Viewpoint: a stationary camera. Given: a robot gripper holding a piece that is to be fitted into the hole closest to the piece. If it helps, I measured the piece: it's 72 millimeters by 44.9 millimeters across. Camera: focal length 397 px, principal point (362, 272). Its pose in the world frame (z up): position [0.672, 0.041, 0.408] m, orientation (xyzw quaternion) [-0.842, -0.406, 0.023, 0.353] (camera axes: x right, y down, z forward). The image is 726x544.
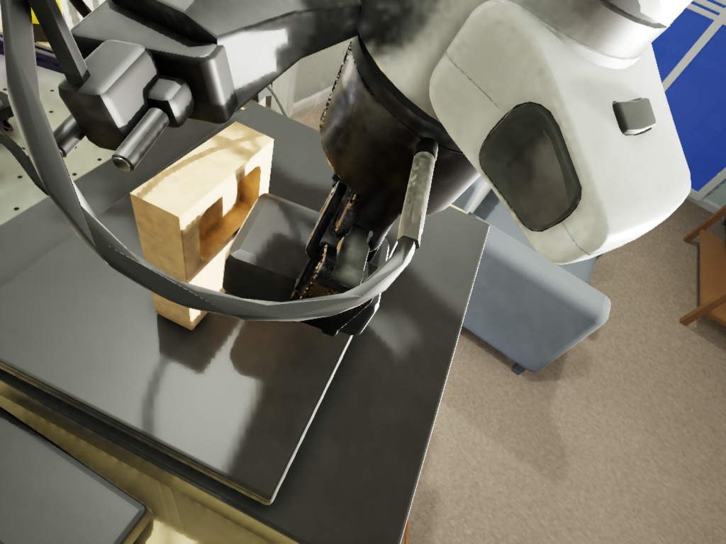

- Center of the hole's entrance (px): (232, 212)
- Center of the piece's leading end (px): (239, 238)
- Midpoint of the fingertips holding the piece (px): (313, 270)
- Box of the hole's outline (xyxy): [198, 161, 261, 265]
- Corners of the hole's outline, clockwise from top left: (198, 216), (261, 161), (257, 209), (201, 265)
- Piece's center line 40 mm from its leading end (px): (293, 258)
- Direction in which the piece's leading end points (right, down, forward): [-0.93, -0.34, -0.14]
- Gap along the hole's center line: 14.2 mm
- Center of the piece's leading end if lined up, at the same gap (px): (249, 220)
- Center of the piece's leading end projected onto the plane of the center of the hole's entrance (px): (222, 230)
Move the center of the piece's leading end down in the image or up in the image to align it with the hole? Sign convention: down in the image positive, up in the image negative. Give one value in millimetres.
-14.5
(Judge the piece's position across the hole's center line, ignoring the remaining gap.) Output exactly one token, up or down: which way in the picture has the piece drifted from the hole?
down
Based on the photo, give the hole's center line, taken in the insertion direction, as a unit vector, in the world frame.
[-0.91, -0.41, 0.00]
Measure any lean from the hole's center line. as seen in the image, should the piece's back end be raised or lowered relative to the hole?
it should be lowered.
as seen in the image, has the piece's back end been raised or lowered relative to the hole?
it's been raised.
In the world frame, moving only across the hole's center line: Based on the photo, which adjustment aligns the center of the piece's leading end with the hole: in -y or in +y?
+y
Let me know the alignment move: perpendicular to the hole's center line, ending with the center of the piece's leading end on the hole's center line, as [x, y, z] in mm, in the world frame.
[-5.2, 11.4, 7.7]
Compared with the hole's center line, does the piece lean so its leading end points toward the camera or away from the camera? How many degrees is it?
Toward, 11 deg
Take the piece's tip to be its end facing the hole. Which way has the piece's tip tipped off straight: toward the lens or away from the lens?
Toward the lens, by 11°.
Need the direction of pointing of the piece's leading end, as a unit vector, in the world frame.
[-0.81, -0.59, 0.08]
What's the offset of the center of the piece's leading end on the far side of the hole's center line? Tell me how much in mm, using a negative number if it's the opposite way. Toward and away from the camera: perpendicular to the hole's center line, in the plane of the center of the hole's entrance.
-2.0
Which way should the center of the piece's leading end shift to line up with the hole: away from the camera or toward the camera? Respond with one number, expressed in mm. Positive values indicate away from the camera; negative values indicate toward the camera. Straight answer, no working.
2.0
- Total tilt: 12 deg
